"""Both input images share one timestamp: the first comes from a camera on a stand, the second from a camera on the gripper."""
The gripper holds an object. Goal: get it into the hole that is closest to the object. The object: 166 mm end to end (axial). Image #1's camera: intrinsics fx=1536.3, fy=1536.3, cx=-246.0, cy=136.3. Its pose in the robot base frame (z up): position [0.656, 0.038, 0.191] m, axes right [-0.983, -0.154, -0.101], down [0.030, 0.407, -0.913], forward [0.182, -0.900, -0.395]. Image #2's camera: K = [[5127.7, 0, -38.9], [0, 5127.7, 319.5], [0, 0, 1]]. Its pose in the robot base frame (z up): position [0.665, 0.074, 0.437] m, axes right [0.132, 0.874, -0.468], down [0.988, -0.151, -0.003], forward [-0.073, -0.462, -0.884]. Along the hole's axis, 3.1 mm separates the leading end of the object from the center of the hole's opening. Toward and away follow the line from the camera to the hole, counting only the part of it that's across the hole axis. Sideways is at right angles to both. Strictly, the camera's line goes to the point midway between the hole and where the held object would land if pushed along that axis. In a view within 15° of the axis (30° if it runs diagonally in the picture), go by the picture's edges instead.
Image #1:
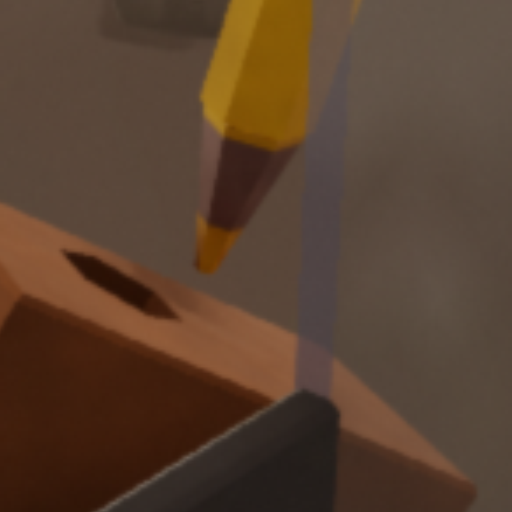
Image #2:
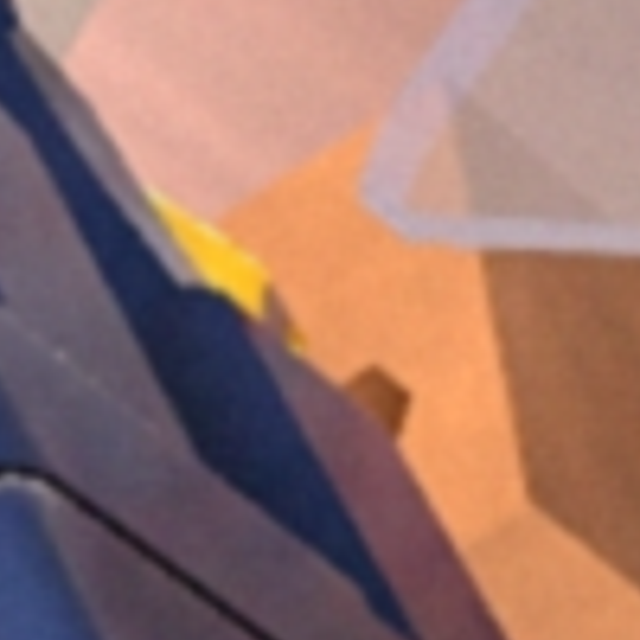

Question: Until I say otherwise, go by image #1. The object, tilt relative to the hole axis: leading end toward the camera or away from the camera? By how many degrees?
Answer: away, 18 degrees
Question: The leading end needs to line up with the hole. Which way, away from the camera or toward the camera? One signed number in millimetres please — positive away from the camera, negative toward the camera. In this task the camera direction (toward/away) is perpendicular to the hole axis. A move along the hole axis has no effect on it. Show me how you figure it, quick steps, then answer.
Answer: Image #1: leading end at (204, 269), hole at (120, 285)
Image #2: leading end at (297, 346), hole at (353, 429)
Let g be the gap along the axis, d the offset away from image #1's camera, and s the offset to the right in image #1
s ≈ 4.1 mm
In image #1 it looks 3.9 mm out along the axis: 0.98 g + 0.2 d = 3.9
In image #2 it looks 6.1 mm out along the axis: 0.76 g + 0.59 d + 0.27 s = 6.1
Solving: g = 3.1 mm, d = 4.5 mm
Answer: -4.5
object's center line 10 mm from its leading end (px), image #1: (247, 141)
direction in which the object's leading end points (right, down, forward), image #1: [-0.16, 0.88, 0.44]
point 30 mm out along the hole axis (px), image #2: (56, 193)
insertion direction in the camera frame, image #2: [0.64, 0.49, 0.60]
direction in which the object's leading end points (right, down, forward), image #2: [0.48, 0.26, 0.84]
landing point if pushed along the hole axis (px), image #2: (326, 369)
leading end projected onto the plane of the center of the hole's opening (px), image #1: (180, 306)
